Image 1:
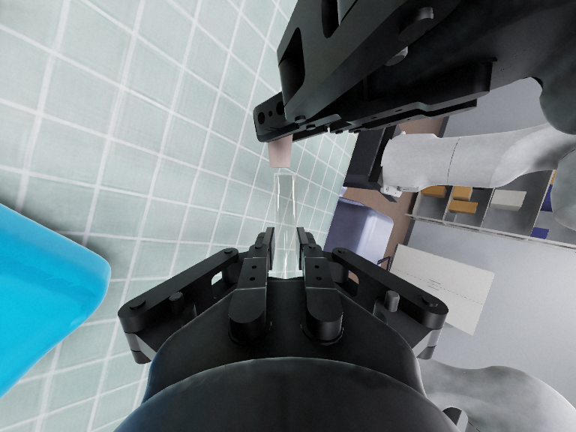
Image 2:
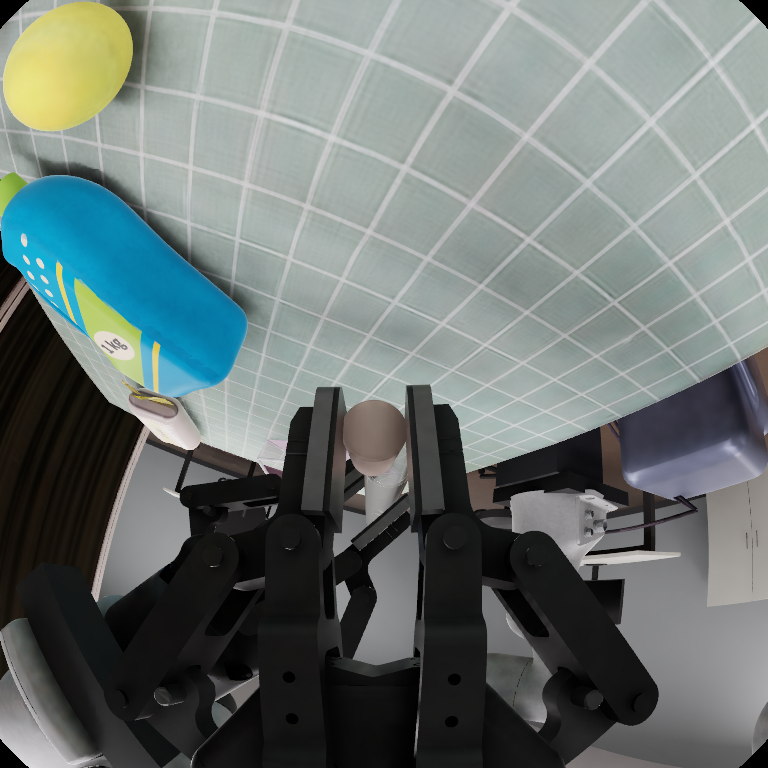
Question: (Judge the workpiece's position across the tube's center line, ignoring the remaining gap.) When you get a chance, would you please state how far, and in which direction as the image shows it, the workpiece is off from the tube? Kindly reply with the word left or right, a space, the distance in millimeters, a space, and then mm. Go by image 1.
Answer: left 4.7 mm

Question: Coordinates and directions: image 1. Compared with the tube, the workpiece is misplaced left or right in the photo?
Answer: Left

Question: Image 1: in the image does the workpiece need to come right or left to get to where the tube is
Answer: right

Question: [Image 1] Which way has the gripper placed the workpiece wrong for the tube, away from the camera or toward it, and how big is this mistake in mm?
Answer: Toward the camera, 3.9 mm.

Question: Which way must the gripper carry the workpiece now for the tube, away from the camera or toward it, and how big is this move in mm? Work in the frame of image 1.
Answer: Away from the camera, 3.9 mm.
